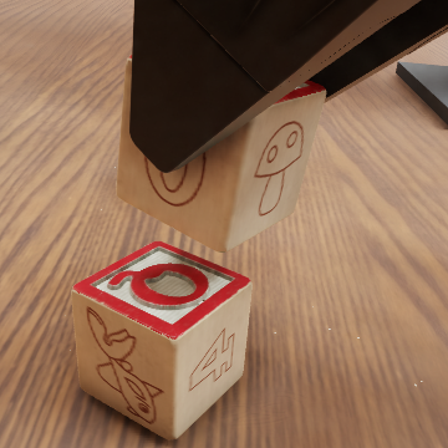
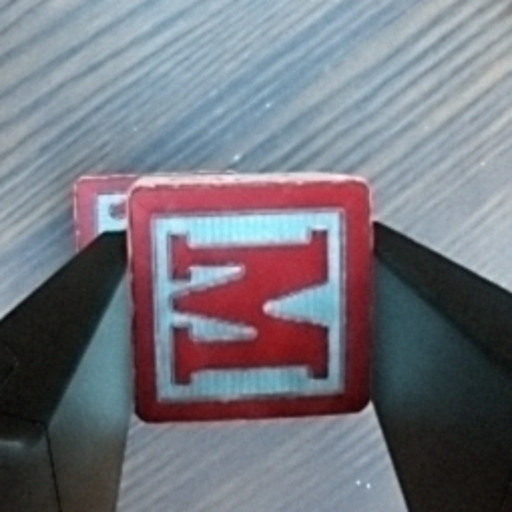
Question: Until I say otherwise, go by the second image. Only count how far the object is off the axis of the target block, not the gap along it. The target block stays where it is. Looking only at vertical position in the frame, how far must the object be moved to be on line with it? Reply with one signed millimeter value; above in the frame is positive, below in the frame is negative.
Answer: +1.7 mm
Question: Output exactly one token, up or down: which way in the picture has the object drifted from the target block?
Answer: down
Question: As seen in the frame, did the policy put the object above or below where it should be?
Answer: Below
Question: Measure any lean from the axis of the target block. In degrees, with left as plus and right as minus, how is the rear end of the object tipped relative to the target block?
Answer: -2°
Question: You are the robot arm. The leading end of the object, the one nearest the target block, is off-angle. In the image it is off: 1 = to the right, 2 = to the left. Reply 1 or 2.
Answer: 2
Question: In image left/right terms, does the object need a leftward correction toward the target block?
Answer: Yes
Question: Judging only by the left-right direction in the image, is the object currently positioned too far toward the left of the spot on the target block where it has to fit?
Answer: No
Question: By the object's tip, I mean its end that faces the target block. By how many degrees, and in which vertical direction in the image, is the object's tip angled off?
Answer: 6° up
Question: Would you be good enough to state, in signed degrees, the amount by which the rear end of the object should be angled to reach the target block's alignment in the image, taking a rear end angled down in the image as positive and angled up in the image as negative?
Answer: -6°
